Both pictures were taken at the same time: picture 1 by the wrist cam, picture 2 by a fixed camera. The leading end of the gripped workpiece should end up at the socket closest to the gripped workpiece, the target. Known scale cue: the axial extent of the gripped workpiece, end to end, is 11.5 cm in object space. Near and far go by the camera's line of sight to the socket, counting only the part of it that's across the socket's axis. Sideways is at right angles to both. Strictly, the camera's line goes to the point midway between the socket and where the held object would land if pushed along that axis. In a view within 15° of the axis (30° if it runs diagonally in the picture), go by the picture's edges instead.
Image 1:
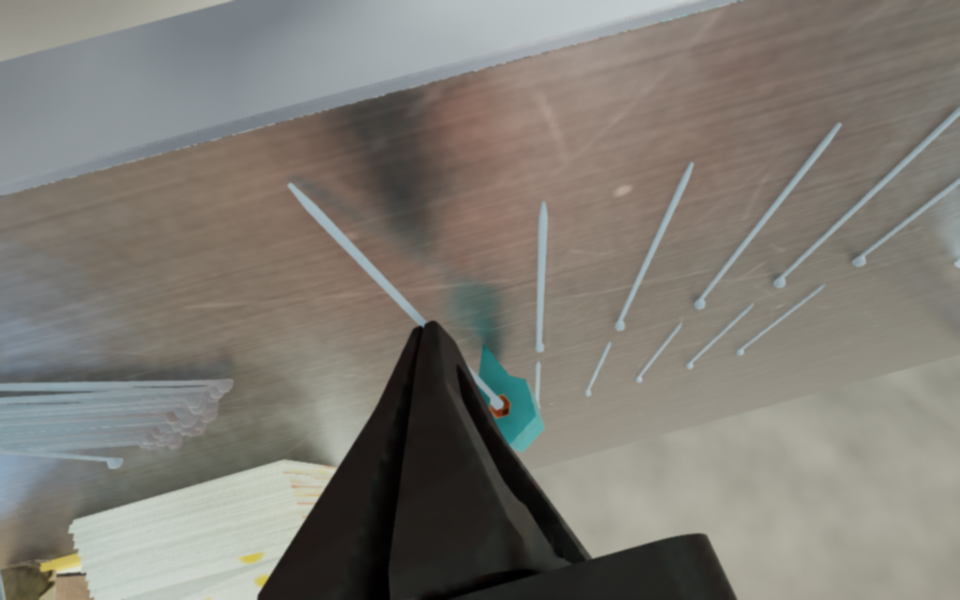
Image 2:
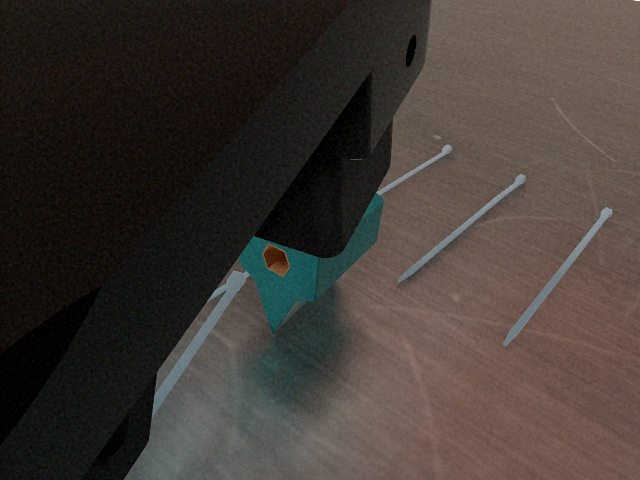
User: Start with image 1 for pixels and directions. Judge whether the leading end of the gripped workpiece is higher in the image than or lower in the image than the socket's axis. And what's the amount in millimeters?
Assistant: Lower, 2.3 mm

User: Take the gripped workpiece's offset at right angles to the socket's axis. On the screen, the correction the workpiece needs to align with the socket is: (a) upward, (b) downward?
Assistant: (a) upward

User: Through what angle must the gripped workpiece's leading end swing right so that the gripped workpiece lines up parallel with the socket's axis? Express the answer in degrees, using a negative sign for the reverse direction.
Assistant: -12

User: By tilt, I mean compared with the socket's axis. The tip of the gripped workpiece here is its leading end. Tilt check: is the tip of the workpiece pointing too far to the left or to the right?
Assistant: right

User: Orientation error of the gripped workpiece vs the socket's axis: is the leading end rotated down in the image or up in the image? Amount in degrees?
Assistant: Down, 13°

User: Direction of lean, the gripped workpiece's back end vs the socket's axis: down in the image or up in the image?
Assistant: Up
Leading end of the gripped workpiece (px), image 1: [499, 405]
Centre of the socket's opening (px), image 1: [499, 406]
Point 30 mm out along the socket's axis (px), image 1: [484, 391]
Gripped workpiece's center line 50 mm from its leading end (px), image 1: [439, 343]
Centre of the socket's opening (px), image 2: [276, 260]
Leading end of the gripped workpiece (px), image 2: [241, 273]
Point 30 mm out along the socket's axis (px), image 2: [202, 318]
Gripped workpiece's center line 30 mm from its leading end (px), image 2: [176, 367]
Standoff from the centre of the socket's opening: 13.2 mm
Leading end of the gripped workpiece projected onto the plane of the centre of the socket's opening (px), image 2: [271, 250]
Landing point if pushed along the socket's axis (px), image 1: [505, 411]
